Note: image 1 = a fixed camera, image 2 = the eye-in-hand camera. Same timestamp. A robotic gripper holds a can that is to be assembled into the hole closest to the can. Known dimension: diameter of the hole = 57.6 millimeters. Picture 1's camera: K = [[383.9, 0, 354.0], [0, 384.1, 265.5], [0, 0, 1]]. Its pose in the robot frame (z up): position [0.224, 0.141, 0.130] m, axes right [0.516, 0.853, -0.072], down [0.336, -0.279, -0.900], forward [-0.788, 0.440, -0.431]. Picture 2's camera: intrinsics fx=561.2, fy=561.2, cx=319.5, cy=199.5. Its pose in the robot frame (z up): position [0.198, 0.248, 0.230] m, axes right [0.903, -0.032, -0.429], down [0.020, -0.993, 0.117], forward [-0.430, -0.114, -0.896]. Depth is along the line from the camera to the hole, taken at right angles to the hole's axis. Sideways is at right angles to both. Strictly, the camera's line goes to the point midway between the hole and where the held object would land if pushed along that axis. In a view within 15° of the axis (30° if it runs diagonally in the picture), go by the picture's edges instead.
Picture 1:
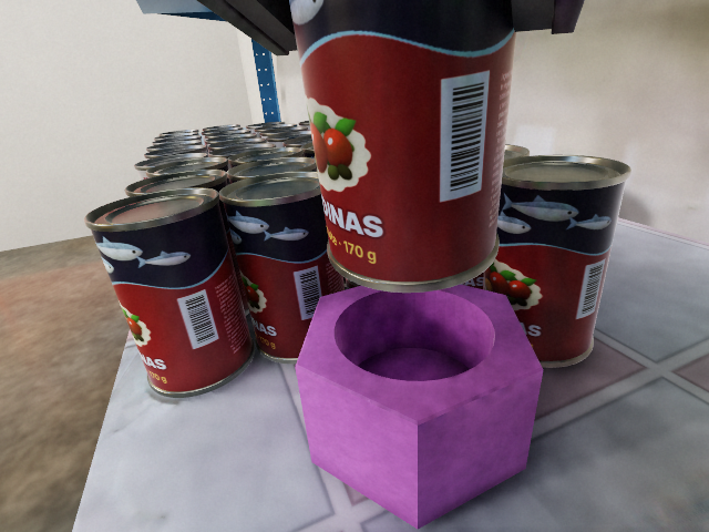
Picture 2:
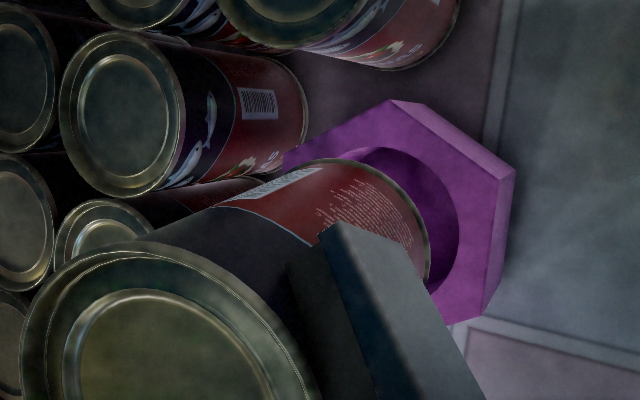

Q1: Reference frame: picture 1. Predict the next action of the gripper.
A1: Swing the can's back end 7° further from the camera, pivoting on its leading end. Then guide it straight in.
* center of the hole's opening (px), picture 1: x=412, y=326
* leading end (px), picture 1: x=410, y=243
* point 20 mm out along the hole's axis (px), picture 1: x=411, y=277
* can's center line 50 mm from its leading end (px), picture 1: x=404, y=77
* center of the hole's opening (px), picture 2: x=375, y=229
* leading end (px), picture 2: x=337, y=249
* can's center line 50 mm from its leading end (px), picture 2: x=263, y=318
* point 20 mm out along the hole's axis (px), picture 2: x=353, y=240
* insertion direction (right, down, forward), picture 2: [0.43, -0.12, 0.90]
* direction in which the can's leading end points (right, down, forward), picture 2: [0.35, -0.21, 0.91]
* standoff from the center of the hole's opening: 33 mm
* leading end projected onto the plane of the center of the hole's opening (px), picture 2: x=375, y=231
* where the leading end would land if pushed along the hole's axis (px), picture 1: x=411, y=326
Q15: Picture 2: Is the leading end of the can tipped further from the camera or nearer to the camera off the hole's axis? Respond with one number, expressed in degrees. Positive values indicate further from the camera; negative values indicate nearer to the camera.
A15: 2
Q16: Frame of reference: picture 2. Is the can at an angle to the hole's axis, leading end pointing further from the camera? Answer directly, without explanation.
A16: yes
